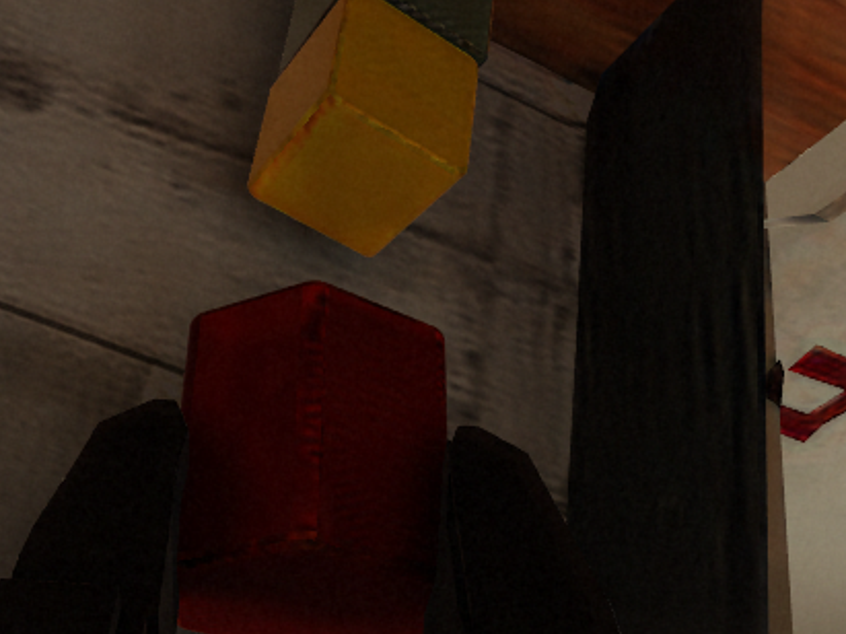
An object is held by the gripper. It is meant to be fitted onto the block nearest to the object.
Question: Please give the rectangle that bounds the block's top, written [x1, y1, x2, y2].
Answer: [245, 96, 465, 262]

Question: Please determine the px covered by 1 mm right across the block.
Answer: 5.6

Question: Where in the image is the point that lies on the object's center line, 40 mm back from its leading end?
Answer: [304, 603]

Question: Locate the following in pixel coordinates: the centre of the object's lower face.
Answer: [314, 363]

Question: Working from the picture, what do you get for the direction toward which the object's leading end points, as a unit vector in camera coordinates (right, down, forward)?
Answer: [0.04, -0.88, 0.47]

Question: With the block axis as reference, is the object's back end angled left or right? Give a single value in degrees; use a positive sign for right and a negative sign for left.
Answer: +6.4

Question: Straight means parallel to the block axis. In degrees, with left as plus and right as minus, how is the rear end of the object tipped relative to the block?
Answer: -6.4°

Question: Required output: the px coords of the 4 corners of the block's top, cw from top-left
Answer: [326, 96], [465, 177], [372, 262], [245, 195]

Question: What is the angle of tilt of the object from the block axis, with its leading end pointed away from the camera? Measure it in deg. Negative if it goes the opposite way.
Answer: +0.9

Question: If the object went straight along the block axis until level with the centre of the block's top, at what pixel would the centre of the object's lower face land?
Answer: [350, 165]

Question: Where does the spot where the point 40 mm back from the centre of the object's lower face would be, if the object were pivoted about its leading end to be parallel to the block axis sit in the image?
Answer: [271, 600]

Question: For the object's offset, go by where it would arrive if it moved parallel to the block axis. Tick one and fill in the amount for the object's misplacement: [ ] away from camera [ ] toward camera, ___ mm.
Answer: Toward camera, 5.0 mm

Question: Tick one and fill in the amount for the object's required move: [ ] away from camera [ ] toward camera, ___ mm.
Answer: Away from camera, 5.0 mm
